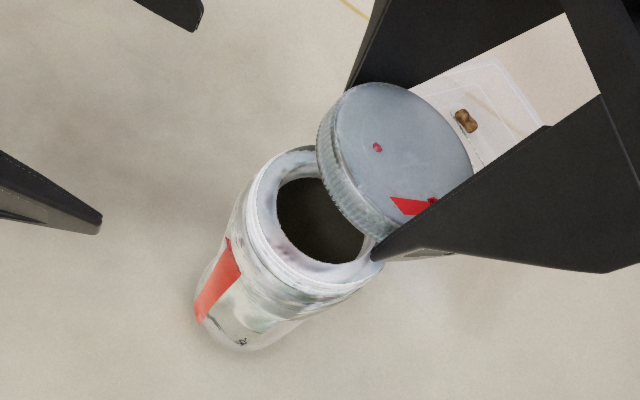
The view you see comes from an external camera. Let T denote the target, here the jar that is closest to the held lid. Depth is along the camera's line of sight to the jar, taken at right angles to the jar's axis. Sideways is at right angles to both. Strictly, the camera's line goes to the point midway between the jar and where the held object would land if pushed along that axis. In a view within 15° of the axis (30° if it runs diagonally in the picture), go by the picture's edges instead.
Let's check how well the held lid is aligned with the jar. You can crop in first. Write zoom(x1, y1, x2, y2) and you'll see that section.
zoom(190, 0, 570, 380)
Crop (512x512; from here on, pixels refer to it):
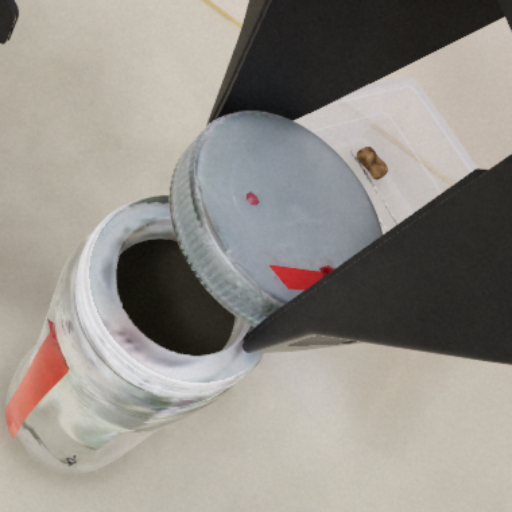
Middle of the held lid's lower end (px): (268, 230)
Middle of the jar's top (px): (188, 283)
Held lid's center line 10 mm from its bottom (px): (296, 208)
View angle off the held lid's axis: 48°
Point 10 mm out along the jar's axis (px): (207, 263)
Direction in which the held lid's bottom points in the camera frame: [-0.47, 0.41, 0.78]
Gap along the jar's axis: 4.9 mm
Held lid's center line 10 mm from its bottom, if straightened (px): (291, 208)
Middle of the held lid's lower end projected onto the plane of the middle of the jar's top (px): (258, 240)
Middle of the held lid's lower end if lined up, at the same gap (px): (197, 273)
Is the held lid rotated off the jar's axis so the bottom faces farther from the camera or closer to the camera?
Closer
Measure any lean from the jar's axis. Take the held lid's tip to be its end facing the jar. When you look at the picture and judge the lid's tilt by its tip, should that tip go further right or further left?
The tip should go further right.
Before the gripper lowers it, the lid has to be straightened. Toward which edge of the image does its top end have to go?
Left
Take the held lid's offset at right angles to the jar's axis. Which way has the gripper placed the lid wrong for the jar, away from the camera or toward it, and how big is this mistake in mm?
Away from the camera, 22.5 mm.
